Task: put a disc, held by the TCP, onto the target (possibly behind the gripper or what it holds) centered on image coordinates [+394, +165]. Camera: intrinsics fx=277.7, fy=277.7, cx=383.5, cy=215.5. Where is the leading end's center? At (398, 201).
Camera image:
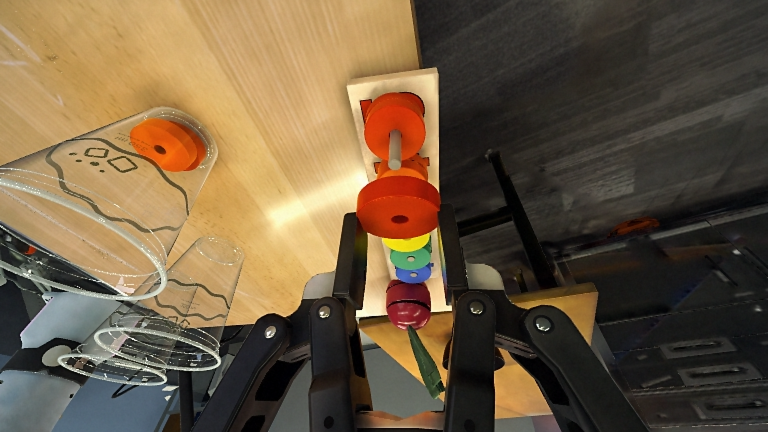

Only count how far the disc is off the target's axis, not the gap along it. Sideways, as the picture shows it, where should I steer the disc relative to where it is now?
Further left
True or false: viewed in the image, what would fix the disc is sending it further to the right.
False
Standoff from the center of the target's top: 27.8 mm
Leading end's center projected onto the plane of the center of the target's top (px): (398, 165)
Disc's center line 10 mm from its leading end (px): (398, 220)
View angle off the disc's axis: 56°
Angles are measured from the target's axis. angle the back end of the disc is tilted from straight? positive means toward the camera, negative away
-15°
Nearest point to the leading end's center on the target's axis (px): (393, 200)
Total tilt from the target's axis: 15°
